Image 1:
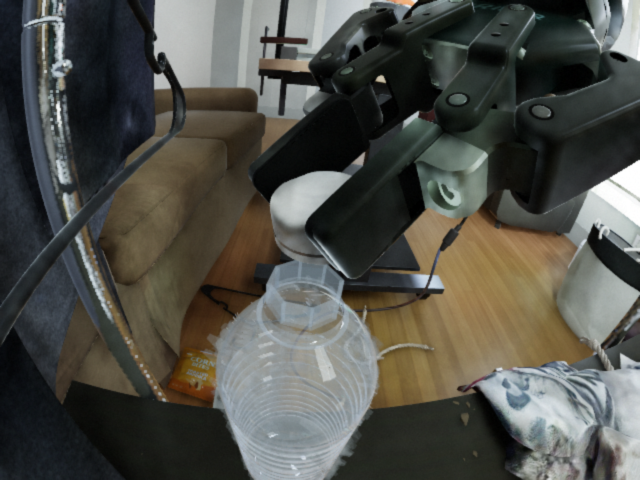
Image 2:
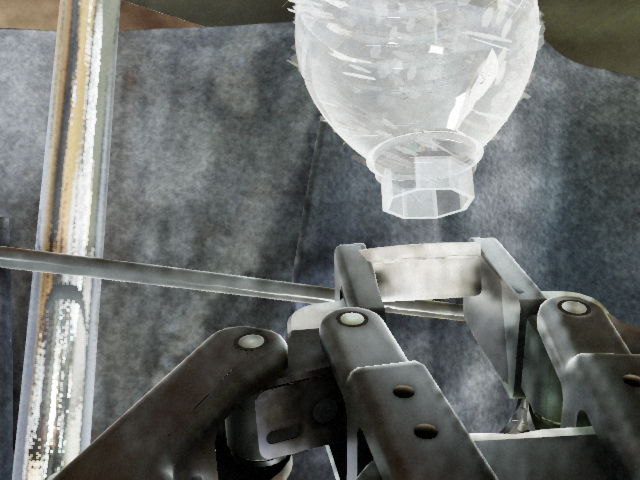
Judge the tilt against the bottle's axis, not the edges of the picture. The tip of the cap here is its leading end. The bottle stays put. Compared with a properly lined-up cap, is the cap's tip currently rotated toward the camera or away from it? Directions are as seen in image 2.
The tip is rotated 14° toward the camera.
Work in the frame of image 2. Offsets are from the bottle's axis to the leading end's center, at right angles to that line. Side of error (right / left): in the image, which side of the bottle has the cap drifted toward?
Left
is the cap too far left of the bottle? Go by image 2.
yes
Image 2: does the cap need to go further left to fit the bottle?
no
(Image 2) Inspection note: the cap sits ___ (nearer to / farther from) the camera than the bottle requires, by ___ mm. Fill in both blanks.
Nearer to, 8.4 mm
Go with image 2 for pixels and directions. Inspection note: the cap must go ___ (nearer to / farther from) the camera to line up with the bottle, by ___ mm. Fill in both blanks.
Farther from, 8.4 mm
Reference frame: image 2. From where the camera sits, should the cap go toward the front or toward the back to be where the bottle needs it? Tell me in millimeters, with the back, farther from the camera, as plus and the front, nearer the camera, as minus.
+8.4 mm
